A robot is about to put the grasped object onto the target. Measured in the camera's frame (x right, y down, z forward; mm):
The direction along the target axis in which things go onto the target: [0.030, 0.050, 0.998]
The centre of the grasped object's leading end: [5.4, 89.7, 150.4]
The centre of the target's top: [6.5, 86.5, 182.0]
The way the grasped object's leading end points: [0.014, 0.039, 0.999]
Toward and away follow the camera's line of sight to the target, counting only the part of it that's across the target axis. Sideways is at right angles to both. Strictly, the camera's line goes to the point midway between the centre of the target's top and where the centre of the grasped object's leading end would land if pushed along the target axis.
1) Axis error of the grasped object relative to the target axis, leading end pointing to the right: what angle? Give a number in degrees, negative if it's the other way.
-1
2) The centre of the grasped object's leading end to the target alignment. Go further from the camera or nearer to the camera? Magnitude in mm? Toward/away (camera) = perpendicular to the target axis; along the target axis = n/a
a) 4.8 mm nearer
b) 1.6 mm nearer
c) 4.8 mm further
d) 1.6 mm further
a
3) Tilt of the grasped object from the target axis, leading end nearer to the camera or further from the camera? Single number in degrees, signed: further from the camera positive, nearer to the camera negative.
-1
